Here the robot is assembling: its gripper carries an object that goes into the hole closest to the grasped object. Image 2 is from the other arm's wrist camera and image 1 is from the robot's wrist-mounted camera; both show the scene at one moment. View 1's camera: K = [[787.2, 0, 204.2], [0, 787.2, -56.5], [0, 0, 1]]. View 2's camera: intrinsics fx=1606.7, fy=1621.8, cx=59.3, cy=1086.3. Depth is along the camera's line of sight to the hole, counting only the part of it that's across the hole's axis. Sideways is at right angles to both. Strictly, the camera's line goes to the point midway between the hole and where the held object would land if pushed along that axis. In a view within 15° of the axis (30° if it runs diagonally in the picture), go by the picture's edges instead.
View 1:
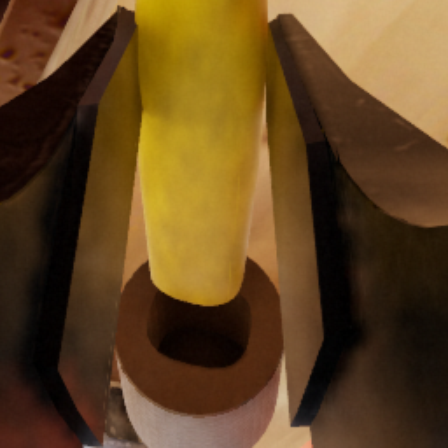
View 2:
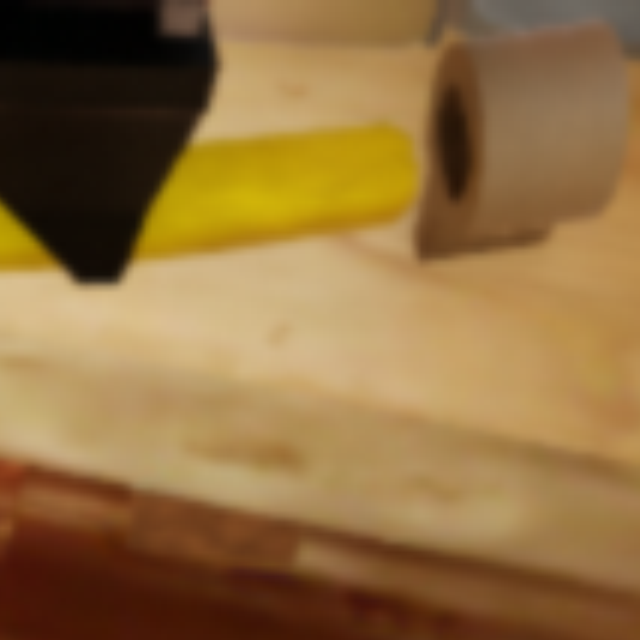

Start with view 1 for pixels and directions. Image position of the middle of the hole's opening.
x=199, y=321

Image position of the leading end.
x=197, y=278

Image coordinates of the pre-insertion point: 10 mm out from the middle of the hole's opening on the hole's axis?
x=199, y=302

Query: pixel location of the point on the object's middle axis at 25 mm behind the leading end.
x=198, y=225

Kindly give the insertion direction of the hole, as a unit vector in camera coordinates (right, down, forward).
[0.01, 0.76, 0.65]

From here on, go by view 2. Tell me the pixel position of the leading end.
x=411, y=171

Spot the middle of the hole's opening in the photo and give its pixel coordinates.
x=453, y=143

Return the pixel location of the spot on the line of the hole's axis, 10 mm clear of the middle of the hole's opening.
x=415, y=149

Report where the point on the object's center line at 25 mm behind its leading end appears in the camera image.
x=316, y=184

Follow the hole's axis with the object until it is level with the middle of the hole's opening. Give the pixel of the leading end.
x=448, y=165

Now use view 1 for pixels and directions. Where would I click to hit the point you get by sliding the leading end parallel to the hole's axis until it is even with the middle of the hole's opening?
x=198, y=296

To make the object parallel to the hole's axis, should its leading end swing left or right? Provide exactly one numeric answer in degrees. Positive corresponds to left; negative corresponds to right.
-1

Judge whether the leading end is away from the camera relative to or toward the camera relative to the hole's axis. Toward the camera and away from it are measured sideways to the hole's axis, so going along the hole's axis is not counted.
Away

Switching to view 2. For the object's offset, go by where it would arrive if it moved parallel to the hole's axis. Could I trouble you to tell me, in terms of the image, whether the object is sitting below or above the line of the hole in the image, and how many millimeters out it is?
Below, 5 mm

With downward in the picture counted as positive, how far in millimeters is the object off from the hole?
+5 mm
